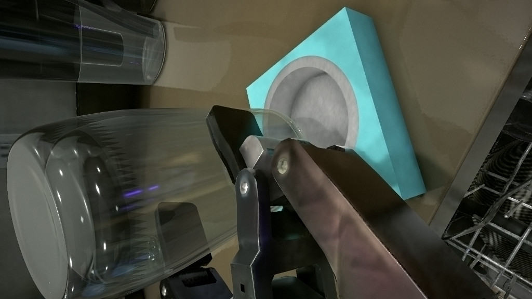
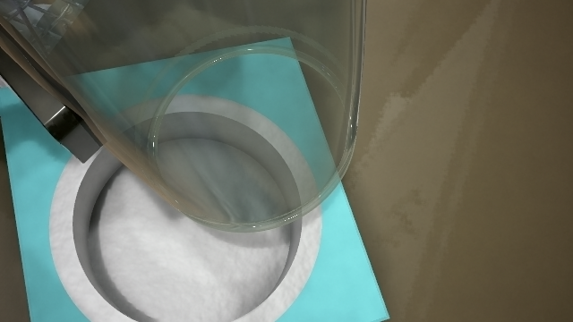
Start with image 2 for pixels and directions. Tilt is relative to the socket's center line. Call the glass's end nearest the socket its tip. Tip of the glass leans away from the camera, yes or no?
No
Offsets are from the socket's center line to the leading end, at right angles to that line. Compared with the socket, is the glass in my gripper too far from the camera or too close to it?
It's too far from the camera.
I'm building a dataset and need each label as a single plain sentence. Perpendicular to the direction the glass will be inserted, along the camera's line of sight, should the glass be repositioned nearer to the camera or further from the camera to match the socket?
It should be repositioned nearer to the camera.
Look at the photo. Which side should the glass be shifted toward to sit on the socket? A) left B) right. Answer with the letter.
A
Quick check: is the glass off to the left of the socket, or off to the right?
It's off to the right.
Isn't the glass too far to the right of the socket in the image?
Yes
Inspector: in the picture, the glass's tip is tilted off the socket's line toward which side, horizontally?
Right
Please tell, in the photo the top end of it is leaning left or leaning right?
left
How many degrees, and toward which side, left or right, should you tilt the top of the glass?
16 degrees, right
